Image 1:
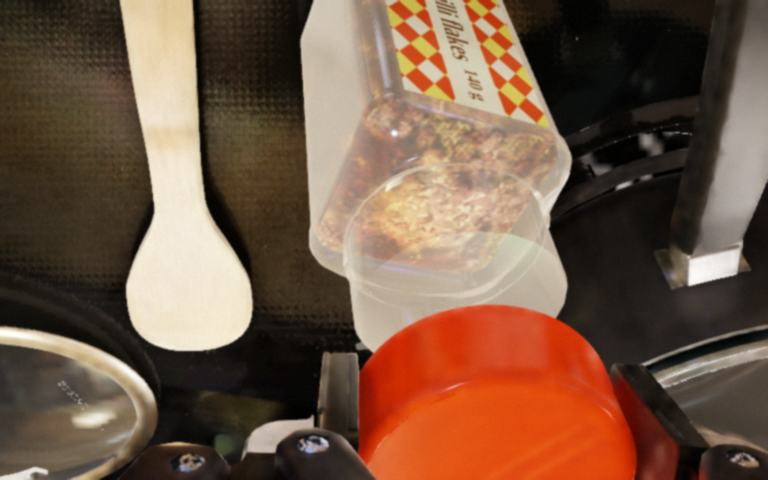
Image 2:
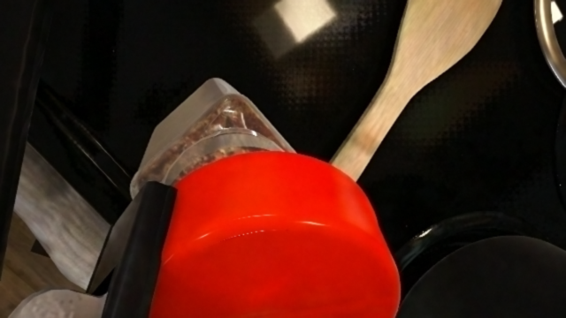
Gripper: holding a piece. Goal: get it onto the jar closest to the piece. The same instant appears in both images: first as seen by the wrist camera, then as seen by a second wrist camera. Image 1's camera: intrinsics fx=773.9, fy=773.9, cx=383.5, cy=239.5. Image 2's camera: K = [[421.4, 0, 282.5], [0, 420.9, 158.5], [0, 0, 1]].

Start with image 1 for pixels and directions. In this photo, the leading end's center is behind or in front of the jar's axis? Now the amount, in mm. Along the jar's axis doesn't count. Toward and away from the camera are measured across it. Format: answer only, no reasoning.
behind, 5 mm
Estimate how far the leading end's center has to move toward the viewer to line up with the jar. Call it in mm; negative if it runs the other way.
+5
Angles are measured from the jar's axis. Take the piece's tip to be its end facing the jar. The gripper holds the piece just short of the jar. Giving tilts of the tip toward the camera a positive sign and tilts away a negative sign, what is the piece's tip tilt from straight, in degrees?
-19°
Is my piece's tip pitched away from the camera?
Yes.
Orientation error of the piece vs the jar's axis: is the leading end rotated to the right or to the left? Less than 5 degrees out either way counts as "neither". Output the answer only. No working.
neither
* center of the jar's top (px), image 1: (460, 308)
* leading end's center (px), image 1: (479, 414)
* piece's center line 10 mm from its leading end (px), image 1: (485, 446)
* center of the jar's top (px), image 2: (241, 226)
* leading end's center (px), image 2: (264, 247)
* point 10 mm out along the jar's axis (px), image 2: (245, 239)
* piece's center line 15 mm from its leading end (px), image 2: (270, 295)
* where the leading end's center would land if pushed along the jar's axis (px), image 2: (250, 211)
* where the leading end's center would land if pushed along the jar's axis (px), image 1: (458, 322)
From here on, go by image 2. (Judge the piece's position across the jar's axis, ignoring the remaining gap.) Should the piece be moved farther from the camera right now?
Yes
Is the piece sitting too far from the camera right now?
No
